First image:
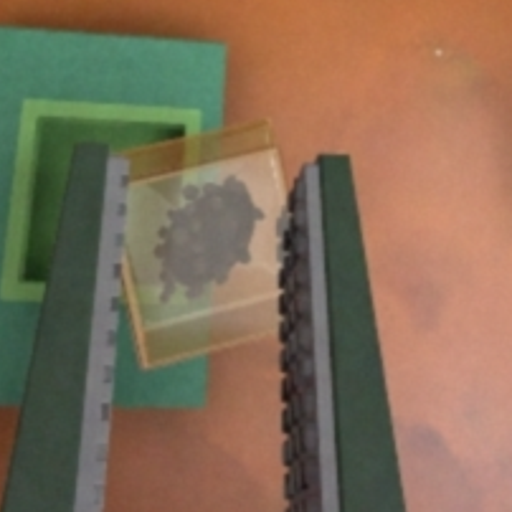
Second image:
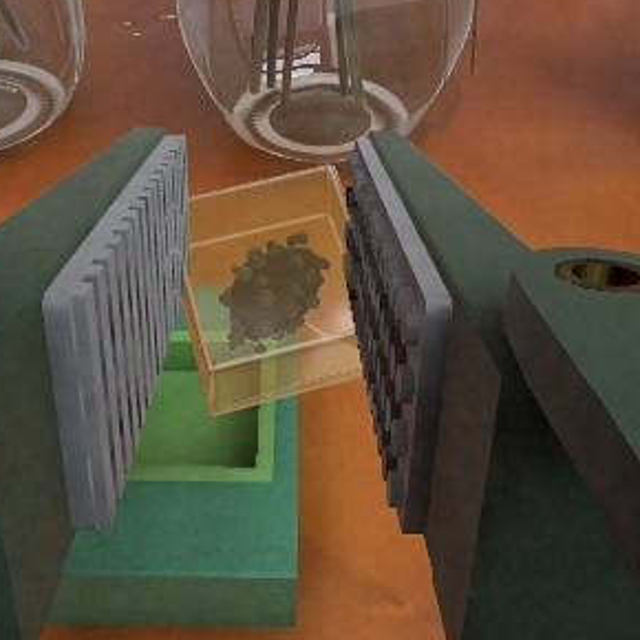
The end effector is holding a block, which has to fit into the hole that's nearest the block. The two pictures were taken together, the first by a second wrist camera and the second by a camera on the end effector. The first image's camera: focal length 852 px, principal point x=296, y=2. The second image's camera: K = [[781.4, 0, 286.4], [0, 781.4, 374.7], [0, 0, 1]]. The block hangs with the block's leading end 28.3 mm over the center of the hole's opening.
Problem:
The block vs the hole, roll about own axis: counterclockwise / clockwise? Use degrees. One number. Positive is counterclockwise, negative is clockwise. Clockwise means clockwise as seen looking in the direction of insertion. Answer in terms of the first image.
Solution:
17

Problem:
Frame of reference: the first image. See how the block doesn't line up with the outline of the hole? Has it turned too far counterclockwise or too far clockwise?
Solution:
counterclockwise

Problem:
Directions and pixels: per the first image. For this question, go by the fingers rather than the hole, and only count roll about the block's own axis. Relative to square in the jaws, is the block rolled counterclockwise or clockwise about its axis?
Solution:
Counterclockwise

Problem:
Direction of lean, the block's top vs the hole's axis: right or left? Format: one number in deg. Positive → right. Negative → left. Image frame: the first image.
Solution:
0

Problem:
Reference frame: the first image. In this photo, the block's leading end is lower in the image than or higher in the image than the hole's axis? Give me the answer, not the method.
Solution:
Lower

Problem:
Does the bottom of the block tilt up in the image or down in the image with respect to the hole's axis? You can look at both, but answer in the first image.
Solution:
Up
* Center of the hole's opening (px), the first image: x=105, y=200
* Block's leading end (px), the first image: x=205, y=223
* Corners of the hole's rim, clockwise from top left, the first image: x=36, y=115, x=186, y=124, x=174, y=287, x=17, y=283
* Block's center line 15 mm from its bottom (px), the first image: x=210, y=256
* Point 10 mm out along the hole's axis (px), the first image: x=103, y=198
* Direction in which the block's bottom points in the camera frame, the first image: [-0.16, -0.08, 0.98]
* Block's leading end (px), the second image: x=274, y=309
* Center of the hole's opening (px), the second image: x=183, y=399
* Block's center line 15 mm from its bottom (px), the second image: x=273, y=263
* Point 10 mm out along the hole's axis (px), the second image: x=178, y=364
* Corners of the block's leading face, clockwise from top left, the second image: x=167, y=251, x=330, y=212, x=387, y=371, x=211, y=418
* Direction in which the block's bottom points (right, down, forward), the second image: [-0.01, 0.38, 0.92]
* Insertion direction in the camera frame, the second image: [-0.01, 0.68, 0.74]
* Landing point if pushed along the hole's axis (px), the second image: x=274, y=417
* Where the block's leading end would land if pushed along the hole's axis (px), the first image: x=194, y=226

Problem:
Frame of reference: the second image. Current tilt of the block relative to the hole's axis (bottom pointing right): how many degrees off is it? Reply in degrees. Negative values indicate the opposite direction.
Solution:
2

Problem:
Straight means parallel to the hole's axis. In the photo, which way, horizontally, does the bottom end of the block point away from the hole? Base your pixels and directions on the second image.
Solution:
Right
